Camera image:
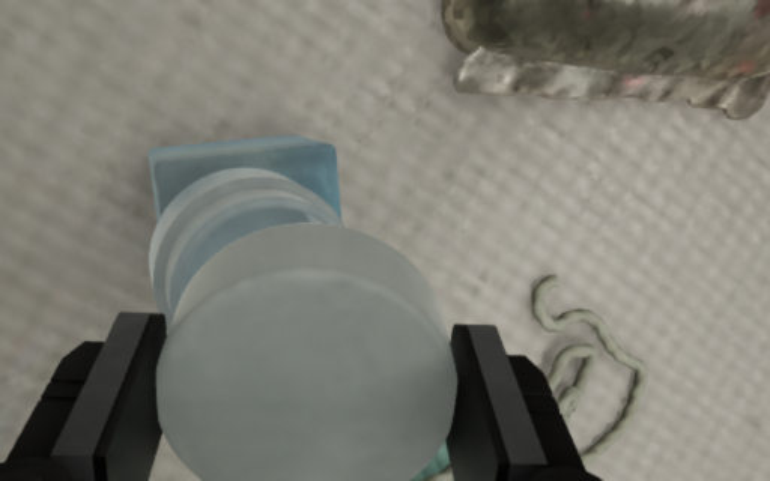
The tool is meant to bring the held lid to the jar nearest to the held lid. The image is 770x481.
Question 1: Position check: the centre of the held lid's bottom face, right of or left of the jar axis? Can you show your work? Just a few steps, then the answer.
Leading end at (311, 343), jar at (272, 295)
Gap along the axis ≈ 34.1 mm
Pushed straight on, it lands at (275, 296)
Its miss has a component of 2.7 px right
Scale that way ≈ 4.36 px/mm
Offset = 2.7 / 4.36 = 0.6 mm
=> right
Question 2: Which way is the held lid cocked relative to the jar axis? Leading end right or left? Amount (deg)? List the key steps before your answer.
Leading end at (311, 343)
10 mm back along its center line: (309, 374)
If it were straight, that would be at (324, 360)
The difference has a component of 14.9 px left
At about 5.6 px/mm, that's 14.9 / 5.6 = 2.7 mm
Its rear end leans asin(2.7 / 10) = 16° that way, so its leading end points right
=> right, 16 degrees
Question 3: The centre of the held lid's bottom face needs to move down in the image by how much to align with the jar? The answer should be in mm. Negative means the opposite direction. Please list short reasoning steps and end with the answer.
Leading end at (311, 343), jar at (272, 295)
Gap along the axis ≈ 34.1 mm
Pushed straight on, it lands at (275, 296)
Its miss has a component of 0.9 px down in the image
Scale that way ≈ 4.23 px/mm
Offset = 0.9 / 4.23 = 0.2 mm
=> -0.2
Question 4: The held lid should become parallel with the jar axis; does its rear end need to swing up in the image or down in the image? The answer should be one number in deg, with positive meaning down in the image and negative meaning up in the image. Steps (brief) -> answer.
Leading end at (311, 343)
10 mm back along its center line: (309, 374)
If it were straight, that would be at (324, 360)
The difference has a component of 13.5 px down in the image
At about 5.4 px/mm, that's 13.5 / 5.4 = 2.5 mm
Its rear end leans asin(2.5 / 10) = 14° that way, so its leading end points up in the image
=> -14
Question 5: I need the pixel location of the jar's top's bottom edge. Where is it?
(275, 389)
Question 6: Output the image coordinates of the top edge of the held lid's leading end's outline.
(307, 220)
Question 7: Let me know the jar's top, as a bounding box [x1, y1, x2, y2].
[171, 198, 365, 388]
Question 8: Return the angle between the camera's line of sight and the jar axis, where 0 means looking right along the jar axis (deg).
19 degrees
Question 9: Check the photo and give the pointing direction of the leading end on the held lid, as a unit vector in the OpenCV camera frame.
[-0.06, -0.44, 0.90]
